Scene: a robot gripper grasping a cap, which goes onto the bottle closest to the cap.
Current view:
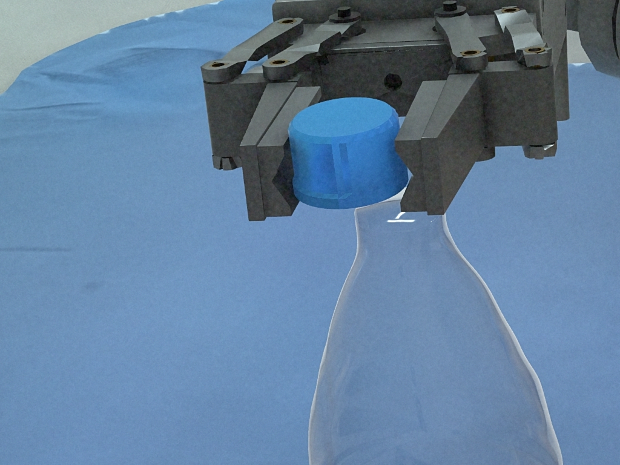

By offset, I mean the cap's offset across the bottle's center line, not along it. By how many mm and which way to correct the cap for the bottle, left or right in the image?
12.6 mm right
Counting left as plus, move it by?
-12.6 mm
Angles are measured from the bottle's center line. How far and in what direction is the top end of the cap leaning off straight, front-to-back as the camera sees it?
3° away from the camera
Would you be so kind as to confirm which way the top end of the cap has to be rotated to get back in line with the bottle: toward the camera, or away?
Toward
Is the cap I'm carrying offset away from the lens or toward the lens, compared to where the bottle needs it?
It's offset toward the lens.
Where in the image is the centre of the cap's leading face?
(351, 184)
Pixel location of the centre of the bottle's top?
(399, 208)
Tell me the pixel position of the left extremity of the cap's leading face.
(293, 191)
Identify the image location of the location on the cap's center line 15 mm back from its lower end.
(344, 135)
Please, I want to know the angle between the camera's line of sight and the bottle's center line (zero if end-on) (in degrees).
62
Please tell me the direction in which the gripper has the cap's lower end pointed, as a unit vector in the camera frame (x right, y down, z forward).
[0.13, 0.90, 0.42]
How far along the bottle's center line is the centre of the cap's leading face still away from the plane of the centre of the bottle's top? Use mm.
11.1 mm
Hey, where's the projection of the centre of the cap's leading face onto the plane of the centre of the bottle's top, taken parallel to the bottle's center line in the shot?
(356, 218)
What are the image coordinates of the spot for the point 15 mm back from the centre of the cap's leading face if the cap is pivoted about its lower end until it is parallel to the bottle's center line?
(344, 137)
